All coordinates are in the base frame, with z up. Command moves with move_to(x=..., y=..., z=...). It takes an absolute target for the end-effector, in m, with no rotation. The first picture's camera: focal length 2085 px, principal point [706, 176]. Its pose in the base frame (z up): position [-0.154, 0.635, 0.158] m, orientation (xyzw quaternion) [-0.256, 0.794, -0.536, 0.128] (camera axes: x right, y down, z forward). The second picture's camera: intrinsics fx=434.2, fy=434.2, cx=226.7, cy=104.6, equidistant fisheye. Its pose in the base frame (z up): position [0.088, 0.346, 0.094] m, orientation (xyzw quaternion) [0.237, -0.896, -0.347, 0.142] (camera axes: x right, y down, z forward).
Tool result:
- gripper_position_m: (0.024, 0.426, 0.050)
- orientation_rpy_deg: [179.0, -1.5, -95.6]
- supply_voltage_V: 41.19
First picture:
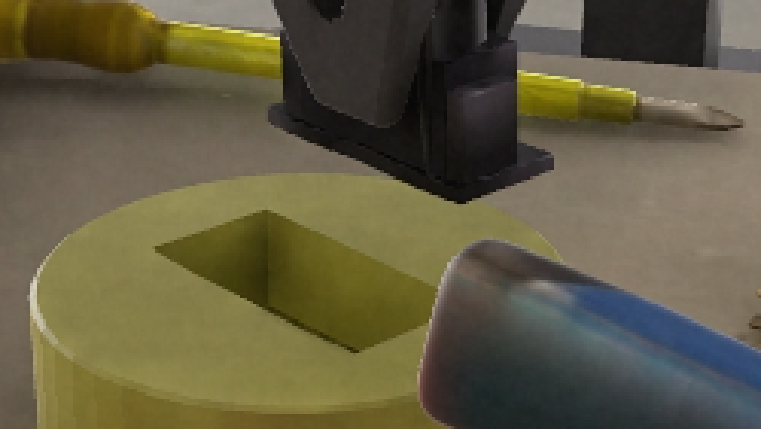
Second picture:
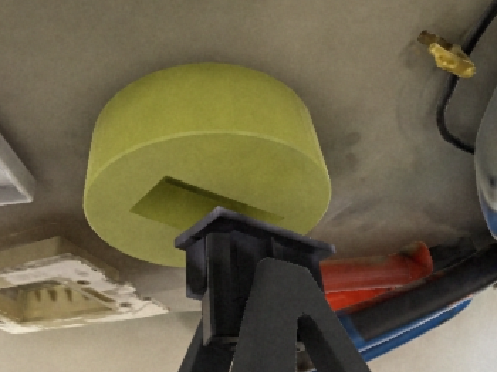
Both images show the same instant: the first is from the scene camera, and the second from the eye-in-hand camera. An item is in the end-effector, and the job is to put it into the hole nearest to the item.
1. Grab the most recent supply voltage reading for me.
41.19 V
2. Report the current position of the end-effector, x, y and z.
(0.024, 0.426, 0.050)
